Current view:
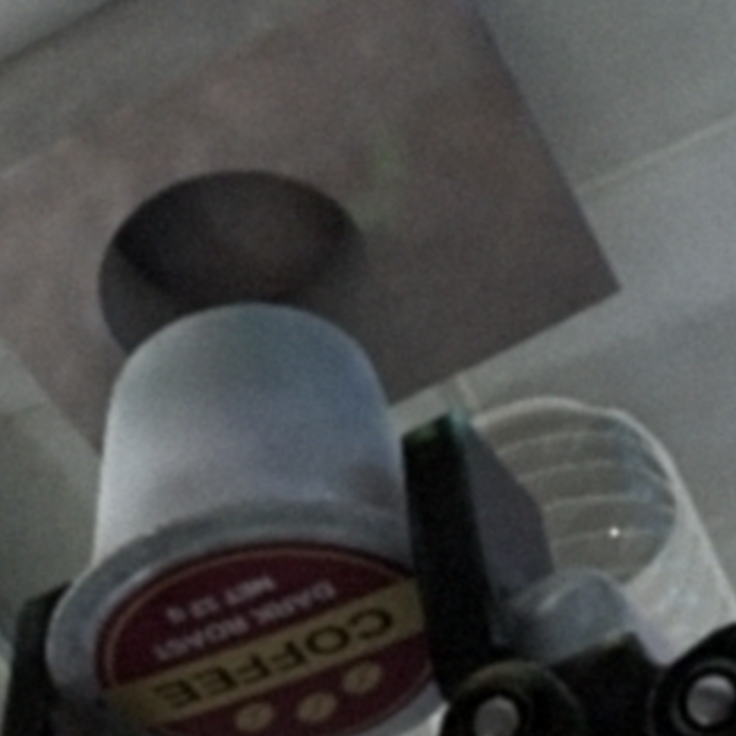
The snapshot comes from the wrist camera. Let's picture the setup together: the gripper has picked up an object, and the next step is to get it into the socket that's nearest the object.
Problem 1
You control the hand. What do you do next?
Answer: Shift the object 5.9 mm to the near side. Then guide it straight in.
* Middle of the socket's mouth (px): (236,289)
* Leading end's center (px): (244,404)
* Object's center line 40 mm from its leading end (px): (268,621)
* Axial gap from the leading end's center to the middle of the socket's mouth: 20.1 mm
